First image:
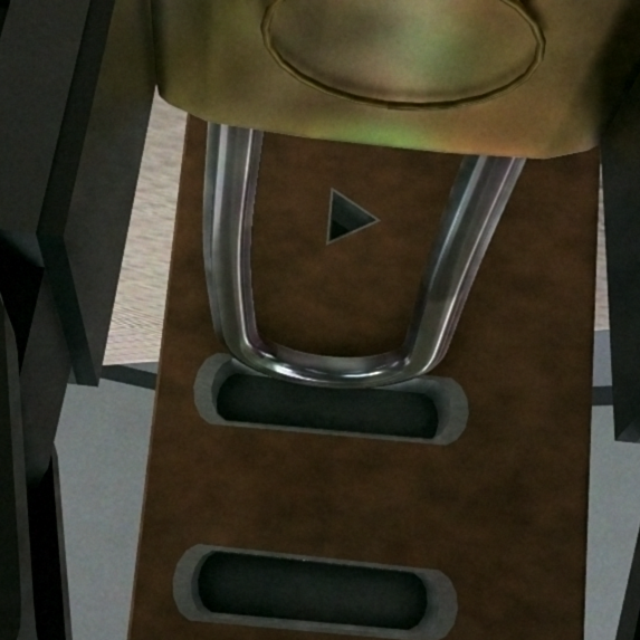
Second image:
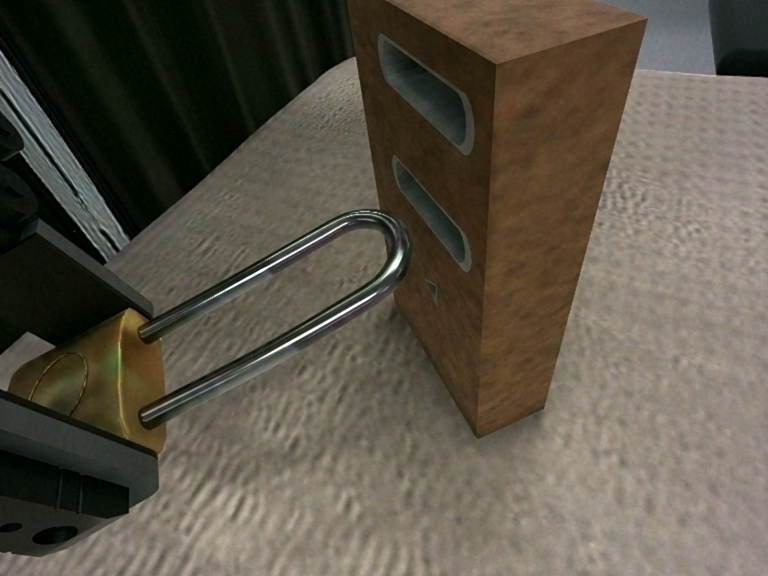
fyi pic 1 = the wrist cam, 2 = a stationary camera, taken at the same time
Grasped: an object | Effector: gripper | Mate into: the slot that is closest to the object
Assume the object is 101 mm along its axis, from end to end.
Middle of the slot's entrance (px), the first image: (331, 398)
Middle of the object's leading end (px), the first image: (323, 379)
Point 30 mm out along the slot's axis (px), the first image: (342, 364)
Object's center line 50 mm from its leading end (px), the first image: (362, 197)
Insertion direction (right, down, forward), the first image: [-0.02, 0.21, 0.98]
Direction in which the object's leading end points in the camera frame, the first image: [-0.06, 0.42, 0.90]
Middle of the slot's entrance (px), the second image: (427, 208)
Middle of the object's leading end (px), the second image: (407, 227)
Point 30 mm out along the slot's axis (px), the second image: (305, 252)
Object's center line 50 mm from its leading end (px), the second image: (218, 331)
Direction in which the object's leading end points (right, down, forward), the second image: [0.87, -0.48, -0.01]
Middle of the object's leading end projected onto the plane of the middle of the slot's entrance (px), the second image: (430, 218)
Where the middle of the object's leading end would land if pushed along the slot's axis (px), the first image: (322, 385)
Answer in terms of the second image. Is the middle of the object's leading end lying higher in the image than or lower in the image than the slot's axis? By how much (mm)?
Lower, 2 mm
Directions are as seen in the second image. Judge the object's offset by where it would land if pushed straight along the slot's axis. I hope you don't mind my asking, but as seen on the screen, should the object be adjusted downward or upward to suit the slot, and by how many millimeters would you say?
Upward, 2 mm
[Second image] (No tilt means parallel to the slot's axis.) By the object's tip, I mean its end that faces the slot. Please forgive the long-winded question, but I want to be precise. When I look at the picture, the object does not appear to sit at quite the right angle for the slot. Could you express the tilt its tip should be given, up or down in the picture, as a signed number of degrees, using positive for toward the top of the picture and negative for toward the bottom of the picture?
-9°
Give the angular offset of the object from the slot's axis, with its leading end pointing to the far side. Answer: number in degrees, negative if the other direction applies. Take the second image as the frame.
-10
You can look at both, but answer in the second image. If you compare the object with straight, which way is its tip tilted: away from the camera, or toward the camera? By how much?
Toward the camera, 10 degrees
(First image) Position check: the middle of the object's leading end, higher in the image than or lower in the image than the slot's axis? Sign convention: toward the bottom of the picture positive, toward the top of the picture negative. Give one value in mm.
-2
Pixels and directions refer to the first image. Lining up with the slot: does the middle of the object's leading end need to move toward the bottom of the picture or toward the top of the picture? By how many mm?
Down, 2 mm
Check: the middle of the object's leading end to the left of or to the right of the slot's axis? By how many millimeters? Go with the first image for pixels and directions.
Left, 1 mm
